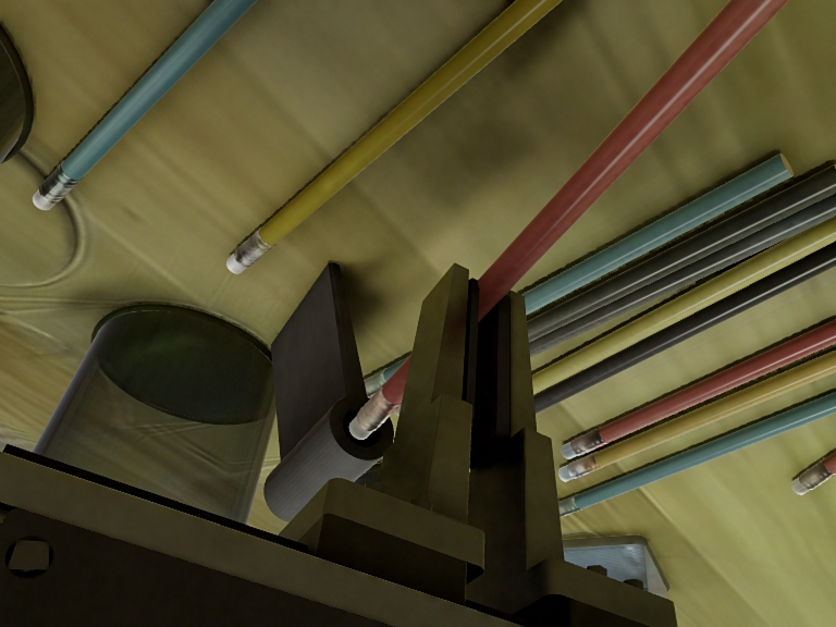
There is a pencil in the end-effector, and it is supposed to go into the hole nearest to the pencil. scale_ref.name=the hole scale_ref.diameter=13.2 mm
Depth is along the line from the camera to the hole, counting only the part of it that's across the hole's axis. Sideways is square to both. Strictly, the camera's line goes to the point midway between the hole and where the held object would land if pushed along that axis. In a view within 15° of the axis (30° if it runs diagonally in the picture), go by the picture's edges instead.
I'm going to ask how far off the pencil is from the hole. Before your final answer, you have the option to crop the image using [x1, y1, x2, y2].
[290, 380, 400, 490]
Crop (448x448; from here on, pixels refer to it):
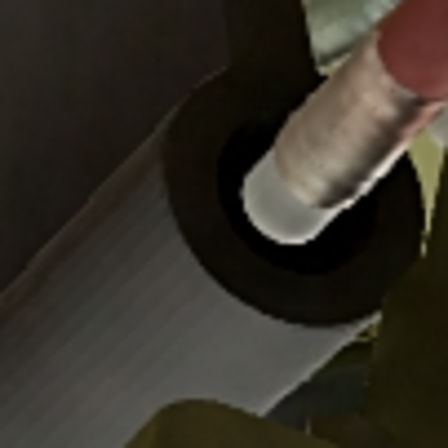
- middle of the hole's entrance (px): (297, 190)
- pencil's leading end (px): (278, 207)
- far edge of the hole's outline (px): (349, 141)
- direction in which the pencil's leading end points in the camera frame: [-0.49, 0.57, 0.66]
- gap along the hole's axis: 3 mm
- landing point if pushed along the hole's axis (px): (263, 222)
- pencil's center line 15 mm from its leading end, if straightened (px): (369, 121)
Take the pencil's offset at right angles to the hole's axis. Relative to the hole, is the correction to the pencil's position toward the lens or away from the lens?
Away from the lens
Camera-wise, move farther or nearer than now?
Farther
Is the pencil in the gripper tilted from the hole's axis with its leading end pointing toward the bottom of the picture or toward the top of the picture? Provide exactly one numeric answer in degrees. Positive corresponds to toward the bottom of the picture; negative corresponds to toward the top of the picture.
2
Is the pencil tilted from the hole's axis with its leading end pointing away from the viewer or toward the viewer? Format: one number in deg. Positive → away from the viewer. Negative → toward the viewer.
-3
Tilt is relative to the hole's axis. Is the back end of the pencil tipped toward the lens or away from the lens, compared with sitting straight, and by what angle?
Away from the lens, 3°
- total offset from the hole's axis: 4 mm
